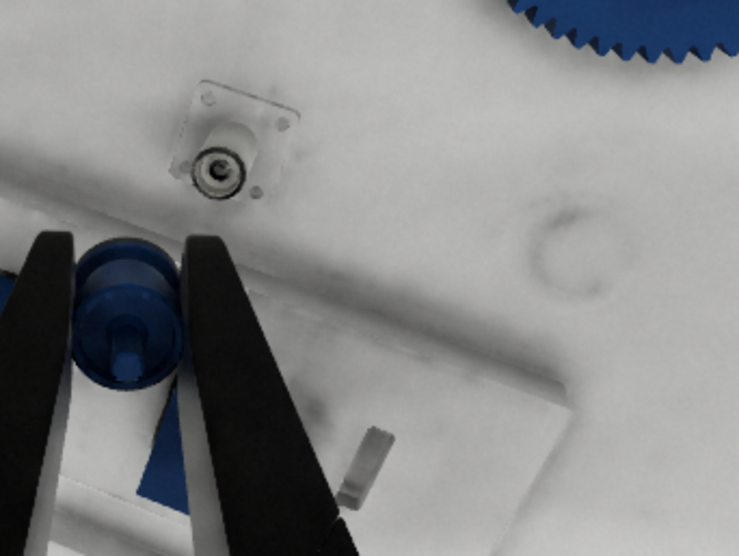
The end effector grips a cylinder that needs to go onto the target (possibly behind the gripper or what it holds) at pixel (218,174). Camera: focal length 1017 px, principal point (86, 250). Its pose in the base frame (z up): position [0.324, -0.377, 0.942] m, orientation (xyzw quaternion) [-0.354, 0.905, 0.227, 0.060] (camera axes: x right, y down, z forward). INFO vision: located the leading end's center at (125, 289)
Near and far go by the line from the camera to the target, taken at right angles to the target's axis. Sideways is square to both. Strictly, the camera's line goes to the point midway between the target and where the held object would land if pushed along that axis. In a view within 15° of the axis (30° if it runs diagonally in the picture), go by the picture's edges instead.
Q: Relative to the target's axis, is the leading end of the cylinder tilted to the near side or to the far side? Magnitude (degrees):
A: far side, 8°
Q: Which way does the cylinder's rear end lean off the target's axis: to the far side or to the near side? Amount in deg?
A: near side, 8°
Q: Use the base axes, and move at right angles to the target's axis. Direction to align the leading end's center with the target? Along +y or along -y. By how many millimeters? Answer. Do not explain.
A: -y, 8.2 mm
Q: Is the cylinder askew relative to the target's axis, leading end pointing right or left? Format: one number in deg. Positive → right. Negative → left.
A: -12
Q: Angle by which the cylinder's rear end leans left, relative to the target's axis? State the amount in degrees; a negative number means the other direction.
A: -12
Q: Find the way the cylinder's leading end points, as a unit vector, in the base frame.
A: [0.16, 0.19, -0.97]
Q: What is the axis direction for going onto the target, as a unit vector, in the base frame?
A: [0.00, 0.00, -1.00]
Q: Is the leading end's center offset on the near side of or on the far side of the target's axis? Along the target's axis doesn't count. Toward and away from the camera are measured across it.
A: far side
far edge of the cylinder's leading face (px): (101, 336)
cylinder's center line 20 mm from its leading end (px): (127, 360)
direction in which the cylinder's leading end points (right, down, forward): [0.03, -0.35, 0.94]
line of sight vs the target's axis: 20°
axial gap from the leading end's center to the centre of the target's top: 32.6 mm
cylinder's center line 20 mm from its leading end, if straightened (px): (82, 363)
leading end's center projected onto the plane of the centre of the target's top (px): (175, 204)
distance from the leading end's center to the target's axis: 8.3 mm
